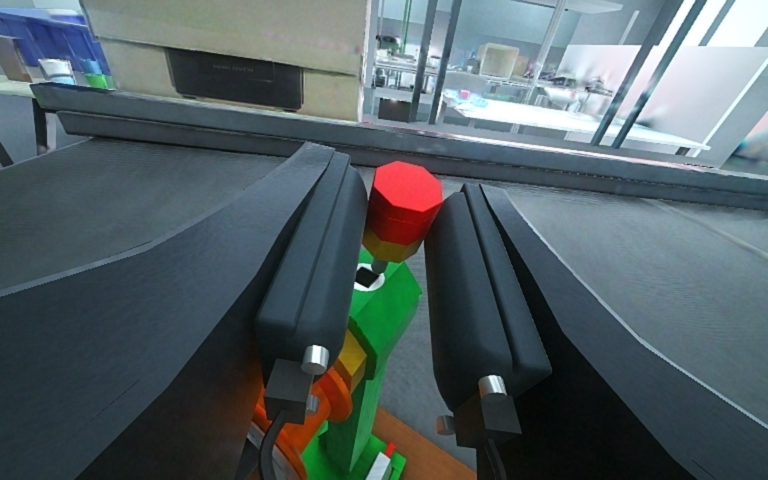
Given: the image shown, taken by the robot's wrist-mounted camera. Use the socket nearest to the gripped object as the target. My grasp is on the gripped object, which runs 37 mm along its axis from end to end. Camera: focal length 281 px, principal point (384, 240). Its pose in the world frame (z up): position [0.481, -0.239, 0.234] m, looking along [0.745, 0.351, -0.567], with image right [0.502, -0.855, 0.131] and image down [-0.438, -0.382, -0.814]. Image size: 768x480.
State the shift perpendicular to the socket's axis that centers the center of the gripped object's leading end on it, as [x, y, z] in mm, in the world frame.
[-3.6, 2.4, 0.0]
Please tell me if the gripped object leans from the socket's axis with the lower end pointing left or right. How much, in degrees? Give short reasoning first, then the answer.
Lower end at (377, 270)
30 mm back along its center line: (401, 205)
If it were straight, that would be at (390, 185)
The difference has a component of 12.1 px right
At about 3.9 px/mm, that's 12.1 / 3.9 = 3.1 mm
Its rear end leans asin(3.1 / 30) = 6° that way, so its lower end points left
Answer: 6 degrees left
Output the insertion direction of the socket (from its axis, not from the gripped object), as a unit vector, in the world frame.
[0.00, 0.00, -1.00]
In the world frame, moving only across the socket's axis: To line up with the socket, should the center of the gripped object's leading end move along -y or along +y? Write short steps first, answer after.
Move right ≈ -3.8 mm, along [0.46, -0.89, 0.00]
Move to the far side ≈ -2.1 mm, along [0.89, 0.46, 0.00]
y: -3.8 × -0.89 + -2.1 × 0.46 = 2.4 mm
Answer: +y
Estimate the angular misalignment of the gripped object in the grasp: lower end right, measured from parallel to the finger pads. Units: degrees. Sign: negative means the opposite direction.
0
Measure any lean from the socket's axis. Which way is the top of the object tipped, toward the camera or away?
toward
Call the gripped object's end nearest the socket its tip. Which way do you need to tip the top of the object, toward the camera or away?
away
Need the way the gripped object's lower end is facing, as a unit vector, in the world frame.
[0.20, 0.22, -0.96]
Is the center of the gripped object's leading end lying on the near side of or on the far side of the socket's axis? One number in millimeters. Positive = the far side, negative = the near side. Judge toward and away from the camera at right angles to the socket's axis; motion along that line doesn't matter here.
+2.1
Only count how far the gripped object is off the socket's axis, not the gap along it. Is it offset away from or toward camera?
Away
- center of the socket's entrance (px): (364, 276)
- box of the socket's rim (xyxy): [350, 267, 378, 286]
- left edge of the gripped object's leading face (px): (370, 268)
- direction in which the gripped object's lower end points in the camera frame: [-0.21, 0.61, 0.76]
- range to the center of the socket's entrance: 9.2 cm
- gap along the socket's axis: 1.6 mm
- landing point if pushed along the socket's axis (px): (376, 273)
